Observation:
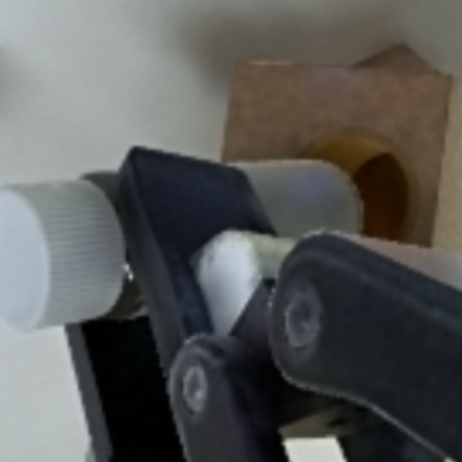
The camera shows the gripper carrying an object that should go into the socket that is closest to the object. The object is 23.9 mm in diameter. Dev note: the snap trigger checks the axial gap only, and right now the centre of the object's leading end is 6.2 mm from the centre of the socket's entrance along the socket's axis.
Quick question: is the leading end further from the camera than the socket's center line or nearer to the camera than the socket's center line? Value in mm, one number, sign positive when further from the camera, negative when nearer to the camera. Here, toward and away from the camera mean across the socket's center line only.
+5
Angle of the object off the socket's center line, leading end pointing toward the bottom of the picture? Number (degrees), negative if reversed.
-5.7
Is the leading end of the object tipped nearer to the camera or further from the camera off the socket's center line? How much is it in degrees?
14.6° nearer
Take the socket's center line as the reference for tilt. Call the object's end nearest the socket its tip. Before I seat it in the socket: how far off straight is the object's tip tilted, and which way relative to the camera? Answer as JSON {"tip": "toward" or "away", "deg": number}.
{"tip": "toward", "deg": 14.6}
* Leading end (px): [320, 213]
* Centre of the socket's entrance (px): [350, 196]
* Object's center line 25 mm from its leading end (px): [246, 224]
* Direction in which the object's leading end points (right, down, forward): [0.53, -0.06, 0.84]
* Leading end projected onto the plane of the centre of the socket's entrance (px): [329, 213]
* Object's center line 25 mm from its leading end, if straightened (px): [274, 213]
